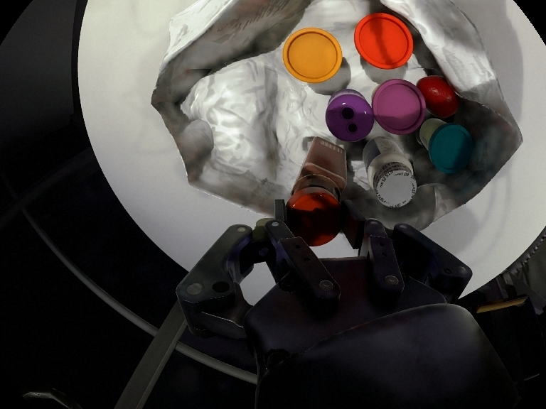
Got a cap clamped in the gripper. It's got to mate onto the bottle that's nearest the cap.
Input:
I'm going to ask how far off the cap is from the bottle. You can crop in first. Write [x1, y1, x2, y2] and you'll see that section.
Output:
[260, 150, 360, 250]
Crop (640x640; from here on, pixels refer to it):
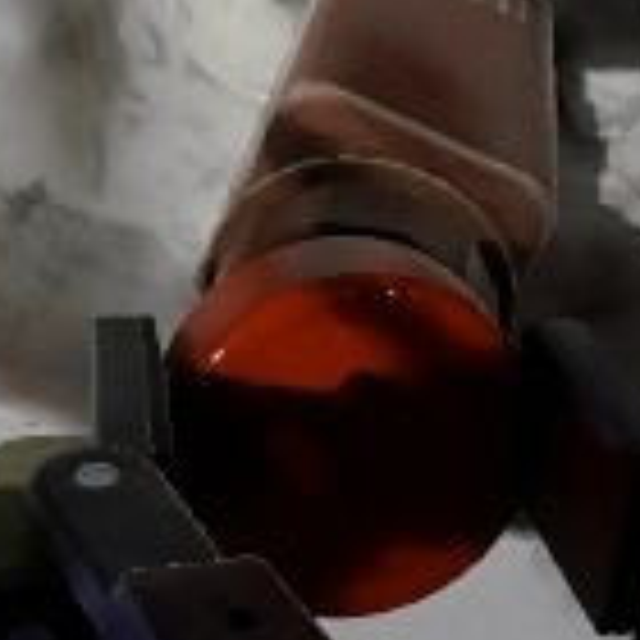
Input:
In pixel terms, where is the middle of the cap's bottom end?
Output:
[334, 409]
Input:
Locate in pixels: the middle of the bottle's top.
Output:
[346, 353]
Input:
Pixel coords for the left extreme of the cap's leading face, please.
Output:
[155, 385]
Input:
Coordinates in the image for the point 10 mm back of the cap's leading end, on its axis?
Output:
[349, 443]
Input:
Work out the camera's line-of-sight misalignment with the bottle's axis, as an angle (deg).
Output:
35.4°
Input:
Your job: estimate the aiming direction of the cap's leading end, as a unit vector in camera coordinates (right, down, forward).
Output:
[0.00, -0.35, 0.94]
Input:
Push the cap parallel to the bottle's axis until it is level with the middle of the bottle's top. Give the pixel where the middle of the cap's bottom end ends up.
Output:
[346, 356]
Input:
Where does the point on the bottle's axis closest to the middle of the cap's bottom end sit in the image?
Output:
[334, 406]
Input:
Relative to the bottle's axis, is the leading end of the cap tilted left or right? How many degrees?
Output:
left, 14.5°
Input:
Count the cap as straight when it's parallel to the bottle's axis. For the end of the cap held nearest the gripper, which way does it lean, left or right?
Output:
right
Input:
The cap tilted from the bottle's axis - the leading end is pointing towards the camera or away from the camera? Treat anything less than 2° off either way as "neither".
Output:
away
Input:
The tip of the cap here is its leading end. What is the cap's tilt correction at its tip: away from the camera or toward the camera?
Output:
The tip needs 17.3° toward the camera.
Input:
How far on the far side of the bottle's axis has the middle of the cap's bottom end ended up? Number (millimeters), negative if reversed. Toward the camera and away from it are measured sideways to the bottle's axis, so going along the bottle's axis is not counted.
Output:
0
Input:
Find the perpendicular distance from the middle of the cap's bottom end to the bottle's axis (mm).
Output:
1 mm
